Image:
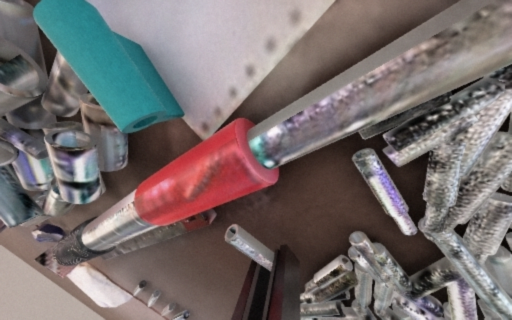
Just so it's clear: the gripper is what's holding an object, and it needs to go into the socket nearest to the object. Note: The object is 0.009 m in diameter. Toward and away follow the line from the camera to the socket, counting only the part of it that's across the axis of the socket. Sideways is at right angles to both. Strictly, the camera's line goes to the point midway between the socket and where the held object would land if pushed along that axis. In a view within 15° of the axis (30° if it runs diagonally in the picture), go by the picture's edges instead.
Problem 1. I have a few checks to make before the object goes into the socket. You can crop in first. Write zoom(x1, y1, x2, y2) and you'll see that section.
zoom(30, 40, 310, 320)
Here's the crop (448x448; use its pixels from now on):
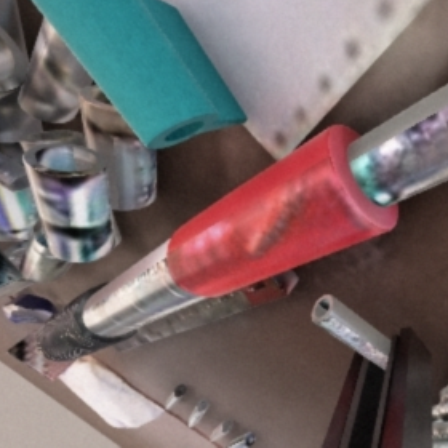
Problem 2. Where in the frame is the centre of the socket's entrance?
[185, 131]
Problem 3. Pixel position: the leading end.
[322, 307]
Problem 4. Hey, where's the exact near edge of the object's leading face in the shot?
[328, 315]
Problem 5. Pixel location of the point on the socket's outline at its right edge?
[205, 122]
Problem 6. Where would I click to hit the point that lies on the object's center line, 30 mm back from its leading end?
[378, 348]
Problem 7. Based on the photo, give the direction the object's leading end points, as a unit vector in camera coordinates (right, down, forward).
[-0.59, -0.67, -0.46]
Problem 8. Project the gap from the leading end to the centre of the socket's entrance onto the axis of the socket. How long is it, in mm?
60 mm
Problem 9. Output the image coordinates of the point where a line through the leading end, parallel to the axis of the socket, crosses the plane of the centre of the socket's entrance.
[191, 125]
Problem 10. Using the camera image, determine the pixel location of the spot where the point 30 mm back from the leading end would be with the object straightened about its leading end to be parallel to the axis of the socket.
[371, 376]
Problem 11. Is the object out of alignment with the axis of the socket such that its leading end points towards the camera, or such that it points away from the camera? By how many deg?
towards, 10°
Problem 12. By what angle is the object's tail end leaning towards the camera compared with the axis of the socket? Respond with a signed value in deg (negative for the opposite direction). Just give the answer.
-10
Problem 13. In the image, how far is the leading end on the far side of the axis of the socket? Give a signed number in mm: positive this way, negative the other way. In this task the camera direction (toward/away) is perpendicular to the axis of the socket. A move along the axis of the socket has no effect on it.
-2
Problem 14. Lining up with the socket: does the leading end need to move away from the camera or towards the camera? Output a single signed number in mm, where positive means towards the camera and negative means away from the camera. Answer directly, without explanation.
-2
